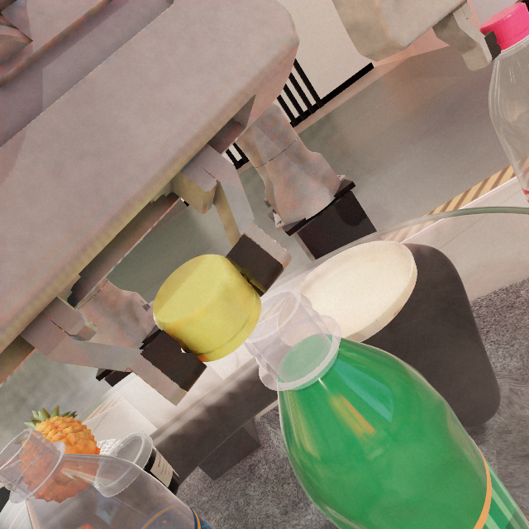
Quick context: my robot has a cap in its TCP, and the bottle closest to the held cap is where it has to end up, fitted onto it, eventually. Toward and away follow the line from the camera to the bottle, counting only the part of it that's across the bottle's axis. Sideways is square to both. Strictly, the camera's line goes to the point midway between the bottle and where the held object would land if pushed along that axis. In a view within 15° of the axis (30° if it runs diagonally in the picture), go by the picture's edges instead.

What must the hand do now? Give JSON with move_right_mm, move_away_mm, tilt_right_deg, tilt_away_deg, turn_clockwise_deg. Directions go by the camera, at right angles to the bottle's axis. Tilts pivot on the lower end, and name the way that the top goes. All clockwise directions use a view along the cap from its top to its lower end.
{"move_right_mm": 13.6, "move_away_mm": -7.1, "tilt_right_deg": 2, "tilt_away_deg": 15, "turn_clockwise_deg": 0}
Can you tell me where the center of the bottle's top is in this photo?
(269, 314)
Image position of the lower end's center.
(222, 321)
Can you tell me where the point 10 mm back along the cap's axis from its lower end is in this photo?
(204, 304)
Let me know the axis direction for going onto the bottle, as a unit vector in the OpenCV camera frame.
[0.58, 0.74, 0.34]
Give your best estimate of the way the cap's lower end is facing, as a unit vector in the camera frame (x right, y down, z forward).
[0.50, 0.65, 0.58]
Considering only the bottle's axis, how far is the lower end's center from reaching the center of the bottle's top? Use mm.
6.2 mm
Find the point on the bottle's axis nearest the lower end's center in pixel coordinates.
(258, 301)
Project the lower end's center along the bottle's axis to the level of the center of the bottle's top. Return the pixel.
(232, 334)
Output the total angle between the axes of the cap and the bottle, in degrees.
15
